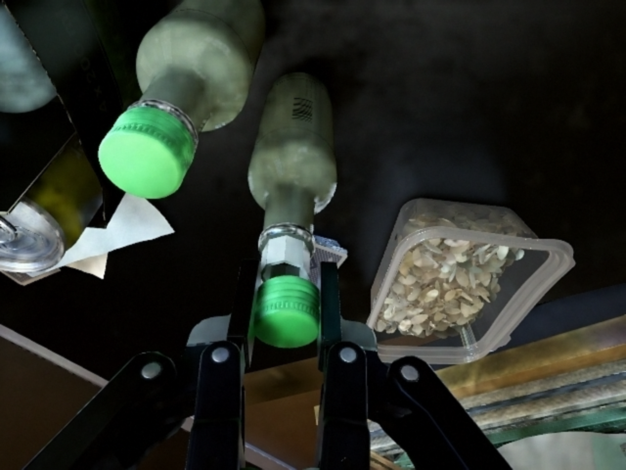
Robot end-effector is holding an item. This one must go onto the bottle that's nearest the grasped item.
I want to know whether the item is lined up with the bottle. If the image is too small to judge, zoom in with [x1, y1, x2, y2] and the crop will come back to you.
[220, 220, 360, 360]
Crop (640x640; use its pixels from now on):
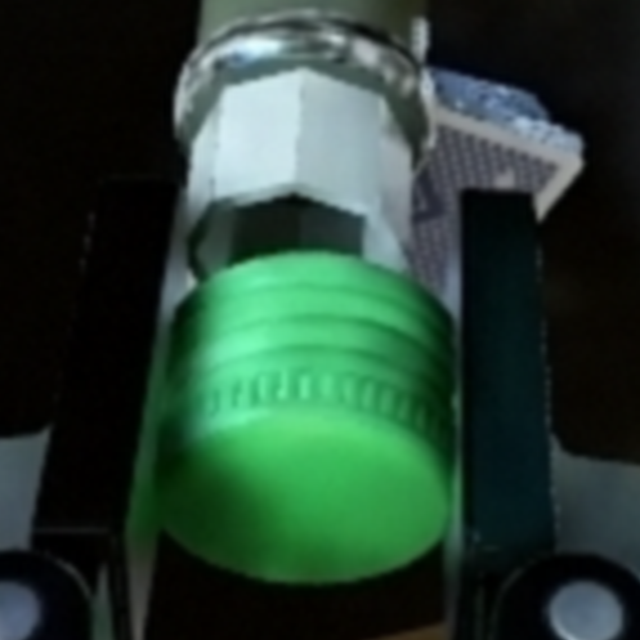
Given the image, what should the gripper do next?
Shift the item 2.4 mm left. Then guide it straight on.
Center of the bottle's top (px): (293, 259)
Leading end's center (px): (314, 336)
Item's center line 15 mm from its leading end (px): (307, 486)
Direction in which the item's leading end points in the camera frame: [-0.01, -0.69, 0.72]
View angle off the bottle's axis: 50°
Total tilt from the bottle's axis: 1°
